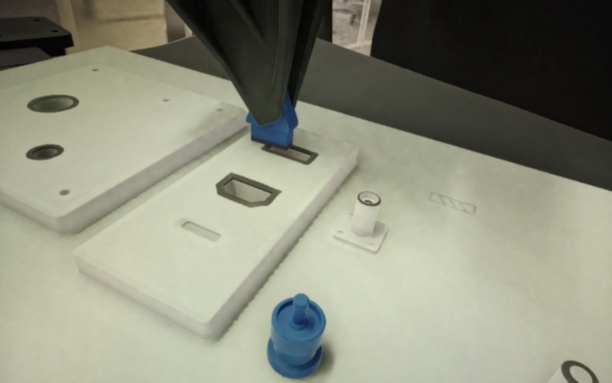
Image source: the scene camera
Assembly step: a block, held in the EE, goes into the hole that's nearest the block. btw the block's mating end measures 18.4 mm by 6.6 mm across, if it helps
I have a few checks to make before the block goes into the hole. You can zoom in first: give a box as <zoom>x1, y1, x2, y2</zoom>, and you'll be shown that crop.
<zoom>200, 80, 320, 200</zoom>
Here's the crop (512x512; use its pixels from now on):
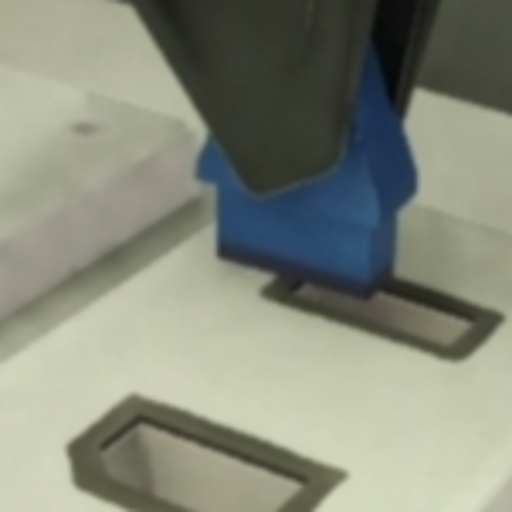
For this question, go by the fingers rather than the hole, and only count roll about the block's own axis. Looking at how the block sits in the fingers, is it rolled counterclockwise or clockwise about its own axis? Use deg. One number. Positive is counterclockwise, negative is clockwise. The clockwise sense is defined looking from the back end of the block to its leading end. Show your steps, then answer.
Across its leading end, its midline runs from (230, 246) to (381, 288)
Square in the fingers, that would run from (236, 242) to (375, 293)
So it's rolled about 7° counterclockwise
So: 7
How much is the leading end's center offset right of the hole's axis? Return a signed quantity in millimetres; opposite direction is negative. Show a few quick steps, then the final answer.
Leading end at (305, 267), hole at (383, 304)
Gap along the axis ≈ 0.8 mm
Pushed straight in, it lands at (304, 273)
Its miss has a component of 80.7 px left
Scale that way ≈ 9.3 px/mm
Offset = 80.7 / 9.3 = 8.7 mm
So: -8.7
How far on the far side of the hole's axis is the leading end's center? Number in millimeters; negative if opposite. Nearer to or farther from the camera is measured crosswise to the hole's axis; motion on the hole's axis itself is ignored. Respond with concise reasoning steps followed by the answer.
Leading end at (305, 267), hole at (383, 304)
Gap along the axis ≈ 0.8 mm
Pushed straight in, it lands at (304, 273)
Its miss has a component of 24.6 px away from the camera
Scale that way ≈ 4.5 px/mm
Offset = 24.6 / 4.5 = 5.5 mm
So: 5.5
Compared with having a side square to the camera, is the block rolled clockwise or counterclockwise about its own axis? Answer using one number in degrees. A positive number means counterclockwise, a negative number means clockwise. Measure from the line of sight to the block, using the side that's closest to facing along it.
-27
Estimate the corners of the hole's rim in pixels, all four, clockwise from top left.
(286, 291), (321, 264), (480, 317), (449, 347)
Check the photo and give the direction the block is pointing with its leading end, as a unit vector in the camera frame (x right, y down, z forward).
[-0.08, 0.82, 0.57]
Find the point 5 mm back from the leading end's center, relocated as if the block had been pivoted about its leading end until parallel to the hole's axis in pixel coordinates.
(307, 225)
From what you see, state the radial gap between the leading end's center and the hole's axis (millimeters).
10.3 mm
